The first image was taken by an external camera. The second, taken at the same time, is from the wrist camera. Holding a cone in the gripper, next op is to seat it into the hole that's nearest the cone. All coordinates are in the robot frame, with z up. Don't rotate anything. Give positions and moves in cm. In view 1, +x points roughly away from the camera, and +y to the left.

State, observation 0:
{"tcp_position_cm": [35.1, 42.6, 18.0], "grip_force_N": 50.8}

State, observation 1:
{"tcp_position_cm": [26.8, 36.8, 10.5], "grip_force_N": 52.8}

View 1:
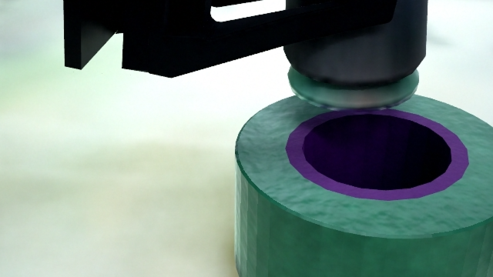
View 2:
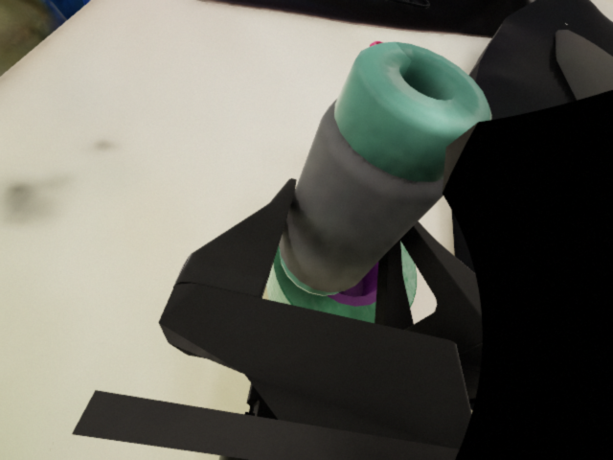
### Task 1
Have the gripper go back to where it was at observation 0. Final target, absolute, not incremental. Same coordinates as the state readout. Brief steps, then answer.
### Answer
Now at [26.8, 36.8, 10.5]
Move by [8.3, 5.8, 7.5]
x: 26.8 + 8.3 = 35.1
y: 36.8 + 5.8 = 42.6
z: 10.5 + 7.5 = 18.0
Final answer: [35.1, 42.6, 18.0]
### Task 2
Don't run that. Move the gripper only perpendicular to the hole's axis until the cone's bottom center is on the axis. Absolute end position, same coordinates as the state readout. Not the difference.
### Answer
[24.4, 35.8, 10.5]
